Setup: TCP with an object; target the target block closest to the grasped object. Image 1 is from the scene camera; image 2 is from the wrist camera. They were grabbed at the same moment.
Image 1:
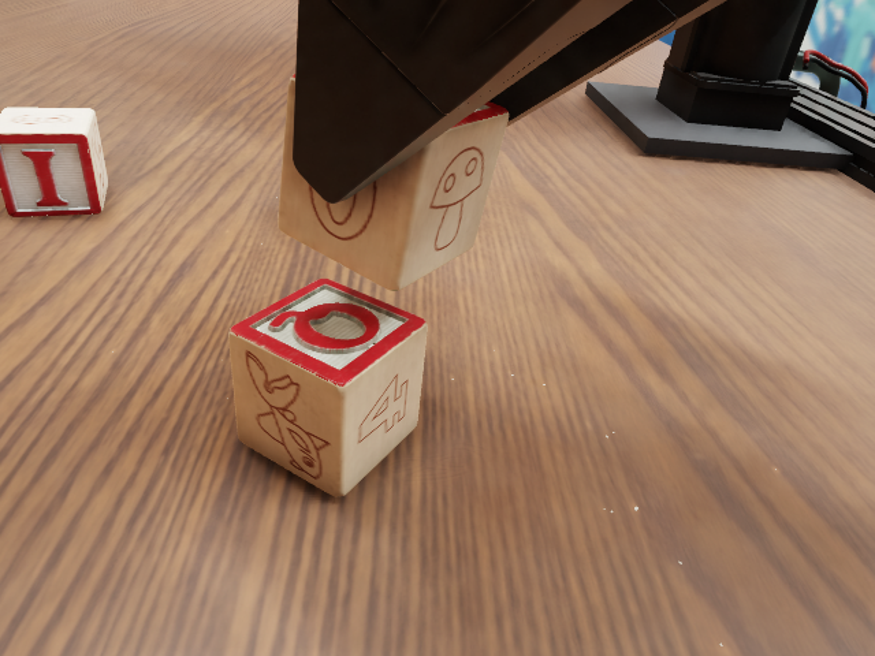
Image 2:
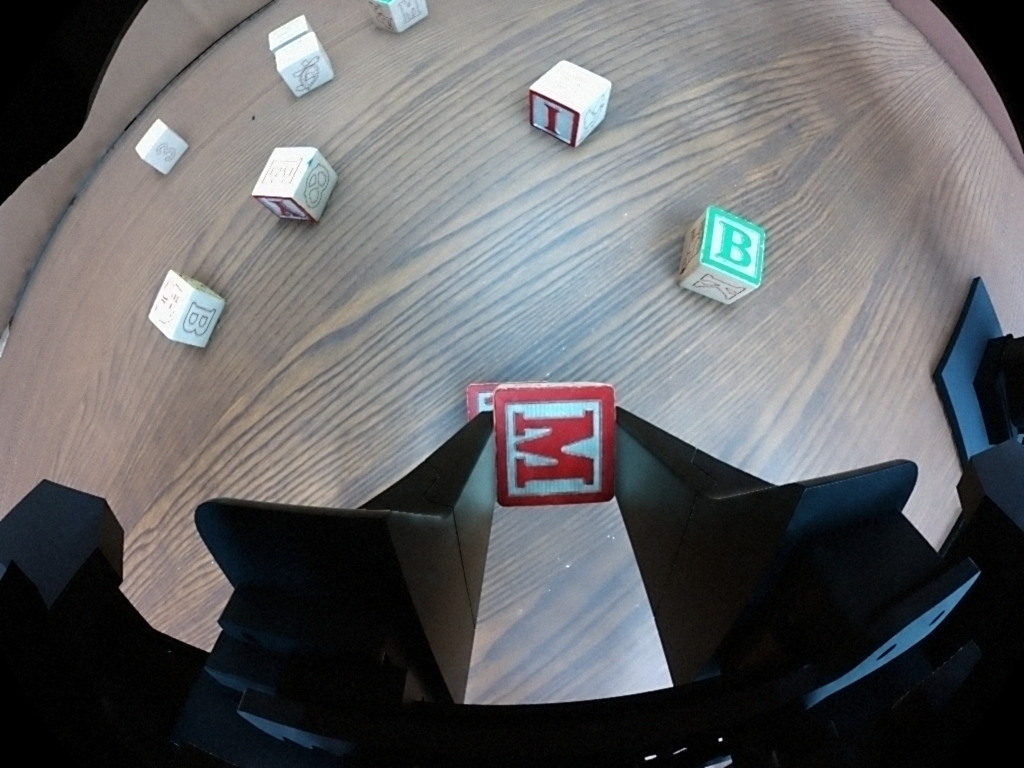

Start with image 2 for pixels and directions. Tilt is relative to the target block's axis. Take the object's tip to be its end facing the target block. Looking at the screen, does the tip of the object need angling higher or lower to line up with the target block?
Lower
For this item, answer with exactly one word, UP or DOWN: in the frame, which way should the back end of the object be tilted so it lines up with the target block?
UP
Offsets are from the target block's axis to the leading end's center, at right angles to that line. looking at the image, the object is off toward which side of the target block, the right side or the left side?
the right side
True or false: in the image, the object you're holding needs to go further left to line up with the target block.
True
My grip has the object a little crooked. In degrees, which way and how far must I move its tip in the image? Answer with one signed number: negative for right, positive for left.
-2°
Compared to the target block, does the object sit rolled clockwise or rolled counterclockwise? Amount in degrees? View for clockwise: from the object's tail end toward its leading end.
clockwise, 1°
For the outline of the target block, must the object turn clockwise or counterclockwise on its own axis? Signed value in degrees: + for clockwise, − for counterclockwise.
-1
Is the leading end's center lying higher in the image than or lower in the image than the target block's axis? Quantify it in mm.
lower, 1.7 mm
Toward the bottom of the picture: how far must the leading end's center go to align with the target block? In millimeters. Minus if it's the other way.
-1.7
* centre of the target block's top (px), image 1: (331, 324)
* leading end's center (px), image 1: (379, 239)
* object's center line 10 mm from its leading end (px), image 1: (387, 194)
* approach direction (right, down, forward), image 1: [-0.10, 0.84, 0.54]
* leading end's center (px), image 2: (546, 430)
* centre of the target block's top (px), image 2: (509, 424)
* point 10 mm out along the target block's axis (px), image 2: (508, 424)
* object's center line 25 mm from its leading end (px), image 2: (554, 444)
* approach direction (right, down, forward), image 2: [0.04, 0.08, 1.00]
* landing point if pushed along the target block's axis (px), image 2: (544, 428)
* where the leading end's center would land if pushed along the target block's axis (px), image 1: (375, 304)
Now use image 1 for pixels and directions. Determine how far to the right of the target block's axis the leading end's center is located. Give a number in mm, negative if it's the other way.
9.2
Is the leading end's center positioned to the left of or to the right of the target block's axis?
right
